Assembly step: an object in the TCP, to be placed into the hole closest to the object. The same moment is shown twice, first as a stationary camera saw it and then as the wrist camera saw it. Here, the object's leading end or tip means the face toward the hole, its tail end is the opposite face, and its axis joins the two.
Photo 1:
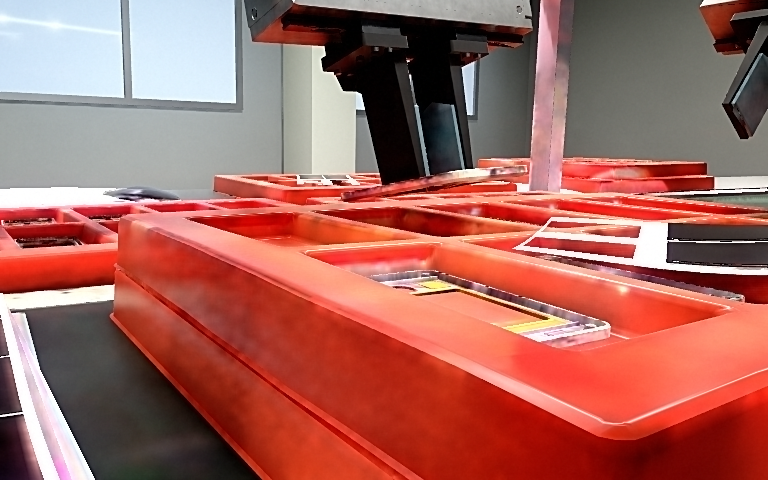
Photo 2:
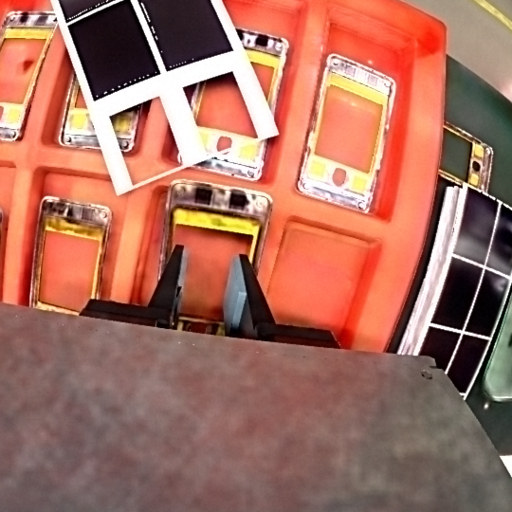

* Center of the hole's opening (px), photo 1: (415, 220)
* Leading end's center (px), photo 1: (428, 189)
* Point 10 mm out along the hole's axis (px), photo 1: (415, 201)
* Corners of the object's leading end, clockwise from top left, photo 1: (338, 202), (456, 181), (532, 174), (407, 195)
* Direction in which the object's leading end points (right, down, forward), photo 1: [0.13, 0.99, 0.03]
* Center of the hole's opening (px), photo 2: (185, 304)
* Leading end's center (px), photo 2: (206, 277)
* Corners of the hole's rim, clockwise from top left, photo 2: (152, 183), (265, 207), (215, 405), (118, 385)
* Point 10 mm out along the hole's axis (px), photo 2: (184, 309)
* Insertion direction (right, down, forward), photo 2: [0.00, -0.24, 0.97]
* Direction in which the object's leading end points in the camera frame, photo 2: [-0.01, -0.42, 0.91]
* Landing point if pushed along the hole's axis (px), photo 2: (207, 271)
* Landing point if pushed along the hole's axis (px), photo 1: (427, 225)

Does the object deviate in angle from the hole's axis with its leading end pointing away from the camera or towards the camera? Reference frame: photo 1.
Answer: Towards

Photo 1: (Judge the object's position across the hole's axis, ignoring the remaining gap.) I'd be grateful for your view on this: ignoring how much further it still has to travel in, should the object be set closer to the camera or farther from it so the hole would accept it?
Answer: farther

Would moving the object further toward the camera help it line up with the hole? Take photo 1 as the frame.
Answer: No

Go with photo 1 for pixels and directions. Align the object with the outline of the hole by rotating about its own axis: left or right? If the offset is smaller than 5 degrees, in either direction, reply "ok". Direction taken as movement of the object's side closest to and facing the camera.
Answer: ok

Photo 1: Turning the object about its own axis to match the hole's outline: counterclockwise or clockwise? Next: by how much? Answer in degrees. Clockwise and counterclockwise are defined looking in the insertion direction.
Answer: Clockwise, 3 degrees

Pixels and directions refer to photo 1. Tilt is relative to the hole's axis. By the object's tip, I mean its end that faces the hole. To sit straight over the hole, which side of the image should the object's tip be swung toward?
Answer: Left

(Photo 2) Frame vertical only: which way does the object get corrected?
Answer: Toward the bottom

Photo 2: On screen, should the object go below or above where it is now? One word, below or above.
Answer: below
